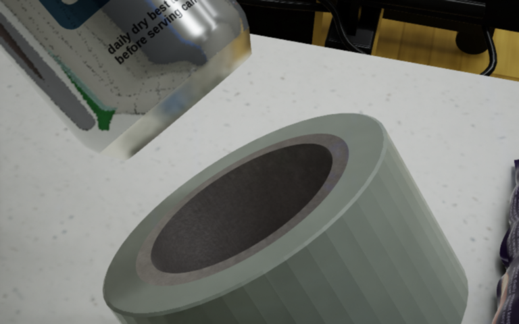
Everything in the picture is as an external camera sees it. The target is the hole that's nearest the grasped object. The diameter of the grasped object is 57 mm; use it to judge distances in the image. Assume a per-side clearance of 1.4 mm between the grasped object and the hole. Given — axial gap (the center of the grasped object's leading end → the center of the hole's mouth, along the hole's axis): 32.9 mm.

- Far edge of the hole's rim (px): (222, 176)
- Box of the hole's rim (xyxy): [151, 143, 332, 272]
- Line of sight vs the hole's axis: 69°

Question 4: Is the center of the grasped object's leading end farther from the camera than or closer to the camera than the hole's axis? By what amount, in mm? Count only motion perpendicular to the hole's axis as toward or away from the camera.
Closer, 2.6 mm

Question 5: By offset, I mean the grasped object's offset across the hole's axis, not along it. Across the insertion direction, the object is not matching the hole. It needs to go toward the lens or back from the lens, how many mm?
Back from the lens, 2.6 mm.
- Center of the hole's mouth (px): (240, 205)

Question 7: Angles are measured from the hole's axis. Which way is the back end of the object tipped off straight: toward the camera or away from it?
The back end is tipped away from the camera.

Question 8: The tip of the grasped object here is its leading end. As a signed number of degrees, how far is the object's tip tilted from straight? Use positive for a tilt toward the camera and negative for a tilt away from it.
+14°
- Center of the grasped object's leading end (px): (189, 107)
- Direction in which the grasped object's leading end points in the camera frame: [0.64, 0.76, 0.10]
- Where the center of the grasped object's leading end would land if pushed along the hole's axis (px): (249, 203)
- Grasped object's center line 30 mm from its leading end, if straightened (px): (129, 14)

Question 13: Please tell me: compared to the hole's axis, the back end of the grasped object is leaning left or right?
Left

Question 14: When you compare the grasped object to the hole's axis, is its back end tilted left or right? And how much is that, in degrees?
Left, 8°
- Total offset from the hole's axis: 3.6 mm
